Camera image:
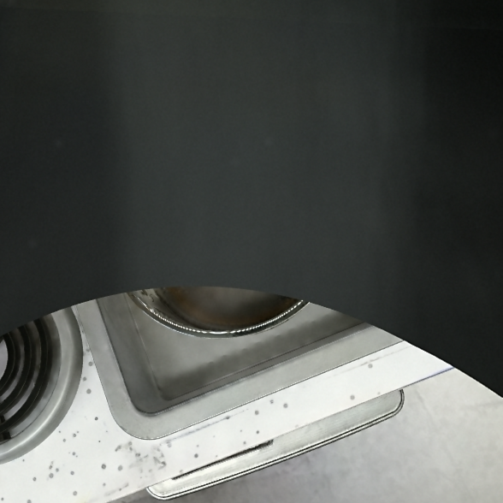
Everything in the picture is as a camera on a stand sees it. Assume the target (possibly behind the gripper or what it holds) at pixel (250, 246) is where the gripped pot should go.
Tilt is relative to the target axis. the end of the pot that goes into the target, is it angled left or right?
right
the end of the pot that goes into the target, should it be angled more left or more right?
left
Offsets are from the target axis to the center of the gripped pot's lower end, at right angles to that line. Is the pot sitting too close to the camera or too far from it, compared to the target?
Too close
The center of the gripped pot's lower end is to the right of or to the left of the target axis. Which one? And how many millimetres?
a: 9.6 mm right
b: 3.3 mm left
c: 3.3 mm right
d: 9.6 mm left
d
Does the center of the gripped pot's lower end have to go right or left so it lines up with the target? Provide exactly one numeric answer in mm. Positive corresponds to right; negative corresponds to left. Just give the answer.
9.6
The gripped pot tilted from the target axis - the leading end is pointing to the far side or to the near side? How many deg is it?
far side, 3°
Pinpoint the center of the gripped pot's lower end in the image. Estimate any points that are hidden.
(236, 248)
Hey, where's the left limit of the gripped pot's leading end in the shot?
(161, 246)
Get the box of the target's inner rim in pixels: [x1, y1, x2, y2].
[65, 93, 467, 421]
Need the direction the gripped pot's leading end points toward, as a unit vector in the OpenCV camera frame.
[0.27, 0.21, 0.94]
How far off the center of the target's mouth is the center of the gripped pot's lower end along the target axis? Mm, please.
13.7 mm
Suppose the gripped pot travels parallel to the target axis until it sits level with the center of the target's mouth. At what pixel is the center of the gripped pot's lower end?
(235, 254)
